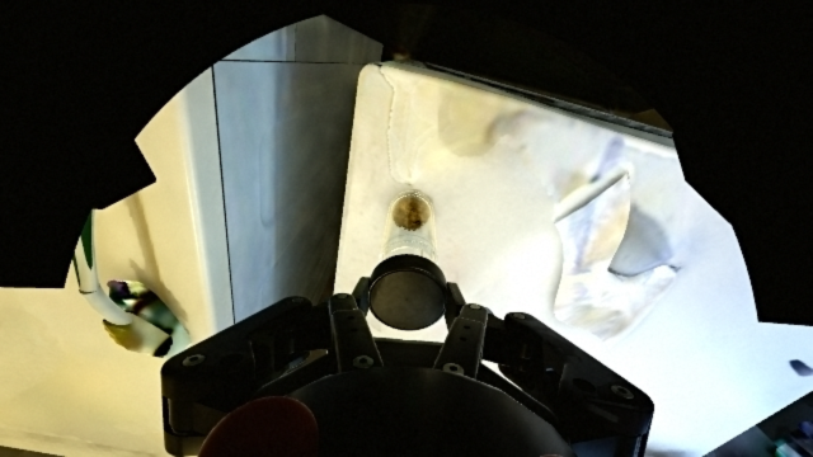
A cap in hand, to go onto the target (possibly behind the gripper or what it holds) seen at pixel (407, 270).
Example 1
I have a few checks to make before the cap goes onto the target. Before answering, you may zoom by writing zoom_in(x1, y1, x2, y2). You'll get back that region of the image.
zoom_in(350, 190, 490, 330)
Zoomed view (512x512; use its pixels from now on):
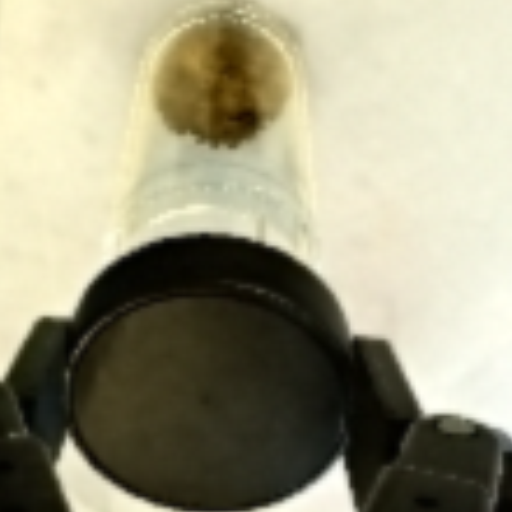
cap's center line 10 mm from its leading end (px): x=208, y=389
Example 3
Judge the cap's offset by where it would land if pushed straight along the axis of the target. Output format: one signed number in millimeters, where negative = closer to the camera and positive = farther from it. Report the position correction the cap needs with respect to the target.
11
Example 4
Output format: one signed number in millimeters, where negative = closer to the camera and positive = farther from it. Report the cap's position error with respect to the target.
-11
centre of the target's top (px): x=210, y=292
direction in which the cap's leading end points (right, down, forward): [0.04, -0.45, 0.89]
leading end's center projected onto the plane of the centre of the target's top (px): x=218, y=248
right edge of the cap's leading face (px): x=352, y=363
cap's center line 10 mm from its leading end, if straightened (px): x=207, y=392
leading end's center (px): x=210, y=352
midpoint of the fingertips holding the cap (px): x=208, y=375
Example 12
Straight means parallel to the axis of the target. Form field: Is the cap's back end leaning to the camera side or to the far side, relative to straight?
The back end leans 3.1° to the camera side.
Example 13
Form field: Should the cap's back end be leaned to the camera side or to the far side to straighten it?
The back end should be leaned 3.1° to the far side.
